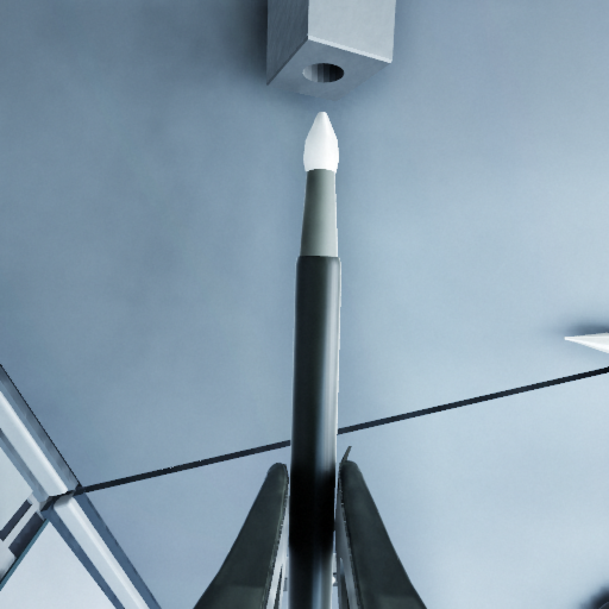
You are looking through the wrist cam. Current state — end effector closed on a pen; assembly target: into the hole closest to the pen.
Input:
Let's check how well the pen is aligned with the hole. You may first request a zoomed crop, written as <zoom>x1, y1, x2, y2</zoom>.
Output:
<zoom>150, 0, 420, 270</zoom>
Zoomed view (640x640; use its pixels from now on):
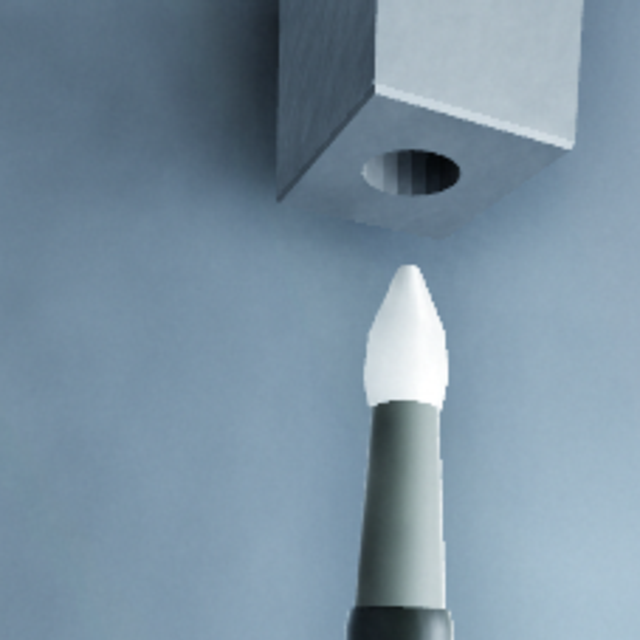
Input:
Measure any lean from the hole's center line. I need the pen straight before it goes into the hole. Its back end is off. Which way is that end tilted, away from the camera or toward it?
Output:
Toward the camera.
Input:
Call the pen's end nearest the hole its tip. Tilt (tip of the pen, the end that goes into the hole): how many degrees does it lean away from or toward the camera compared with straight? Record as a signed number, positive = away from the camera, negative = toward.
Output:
4°
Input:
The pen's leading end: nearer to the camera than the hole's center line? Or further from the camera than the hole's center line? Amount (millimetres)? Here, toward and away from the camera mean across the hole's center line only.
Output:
0 mm
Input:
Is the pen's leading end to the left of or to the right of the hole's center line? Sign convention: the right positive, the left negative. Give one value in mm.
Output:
0
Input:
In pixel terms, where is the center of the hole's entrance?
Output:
(411, 174)
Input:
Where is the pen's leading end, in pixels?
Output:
(408, 269)
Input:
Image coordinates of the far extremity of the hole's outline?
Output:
(410, 196)
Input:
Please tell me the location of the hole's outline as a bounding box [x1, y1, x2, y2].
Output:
[362, 150, 460, 195]
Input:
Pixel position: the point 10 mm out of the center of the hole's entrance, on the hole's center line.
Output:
(407, 285)
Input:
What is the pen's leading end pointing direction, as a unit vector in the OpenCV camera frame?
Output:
[0.02, -1.00, -0.06]
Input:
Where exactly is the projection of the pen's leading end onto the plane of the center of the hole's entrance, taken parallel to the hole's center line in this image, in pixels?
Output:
(412, 172)
